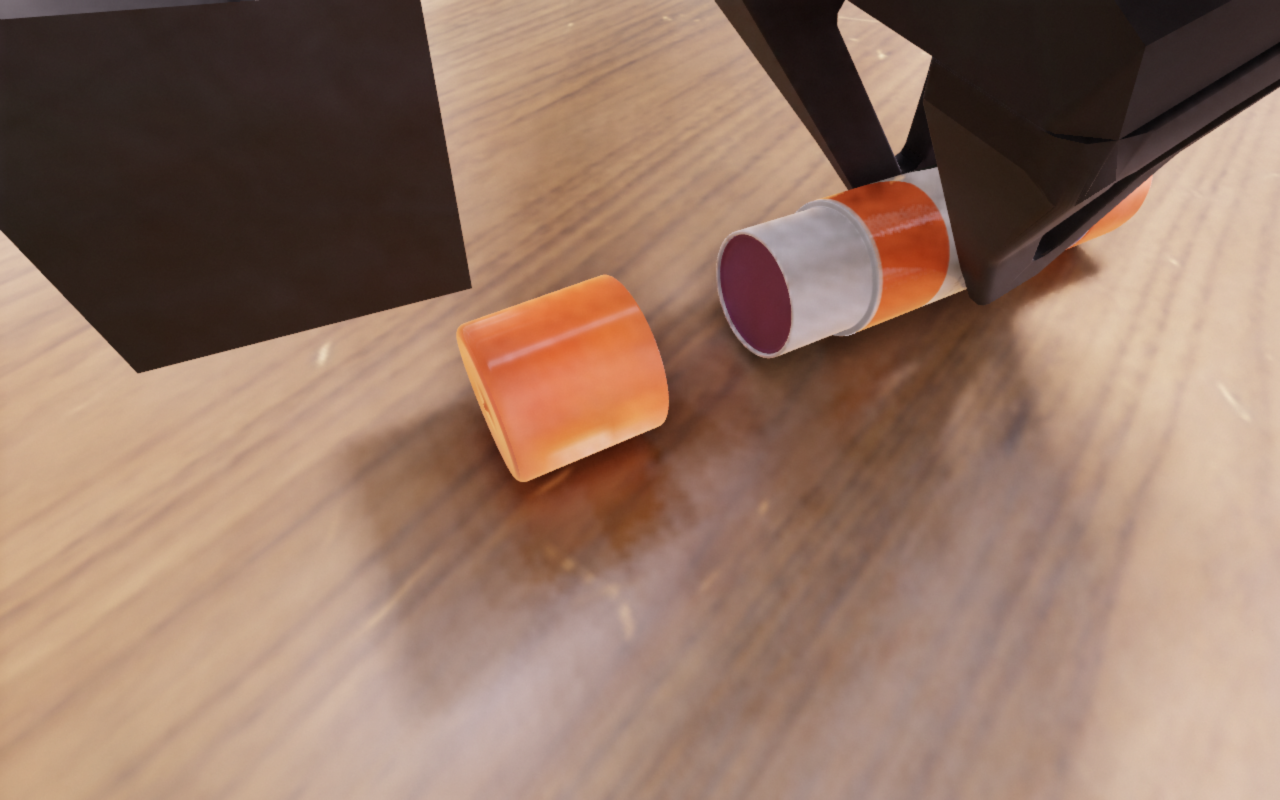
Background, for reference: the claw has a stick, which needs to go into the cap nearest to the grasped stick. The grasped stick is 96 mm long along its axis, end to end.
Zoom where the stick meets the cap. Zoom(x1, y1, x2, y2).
zoom(490, 30, 1030, 570)
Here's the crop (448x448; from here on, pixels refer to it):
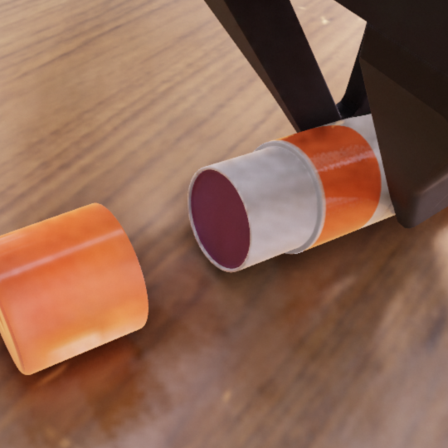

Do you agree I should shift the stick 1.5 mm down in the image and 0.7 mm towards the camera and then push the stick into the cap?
Yes. It's already straight, so go ahead.
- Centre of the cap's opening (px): [114, 267]
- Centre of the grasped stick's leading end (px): [216, 221]
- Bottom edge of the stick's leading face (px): [233, 272]
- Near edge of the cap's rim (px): [136, 259]
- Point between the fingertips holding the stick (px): [380, 181]
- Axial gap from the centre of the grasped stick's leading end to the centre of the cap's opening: 26.7 mm
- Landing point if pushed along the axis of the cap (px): [111, 260]
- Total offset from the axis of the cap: 1.7 mm
